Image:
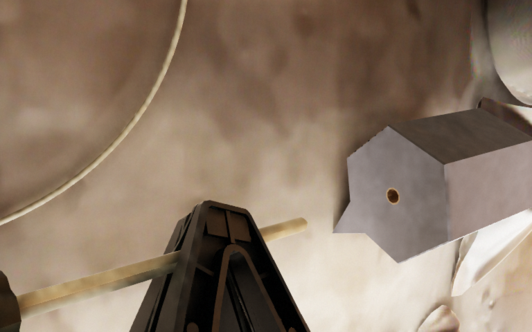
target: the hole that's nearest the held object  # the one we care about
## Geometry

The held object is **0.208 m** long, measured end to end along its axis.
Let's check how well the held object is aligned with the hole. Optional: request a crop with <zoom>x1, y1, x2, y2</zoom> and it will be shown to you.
<zoom>190, 92, 430, 332</zoom>
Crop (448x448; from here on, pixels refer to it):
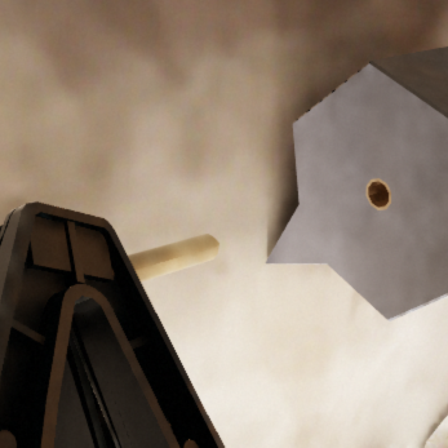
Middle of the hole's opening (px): (378, 194)
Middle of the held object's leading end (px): (219, 243)
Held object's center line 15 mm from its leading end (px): (154, 262)
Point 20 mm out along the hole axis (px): (296, 219)
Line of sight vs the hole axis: 43 deg
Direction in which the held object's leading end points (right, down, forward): [0.65, -0.09, 0.75]
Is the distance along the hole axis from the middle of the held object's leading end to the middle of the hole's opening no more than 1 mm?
No
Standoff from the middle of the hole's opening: 39 mm
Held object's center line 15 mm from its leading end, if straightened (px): (136, 268)
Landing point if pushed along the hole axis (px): (395, 189)
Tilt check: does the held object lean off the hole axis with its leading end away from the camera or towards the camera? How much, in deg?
Away, 15 deg
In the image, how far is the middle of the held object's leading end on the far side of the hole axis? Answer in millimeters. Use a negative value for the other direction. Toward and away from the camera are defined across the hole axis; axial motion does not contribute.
-4
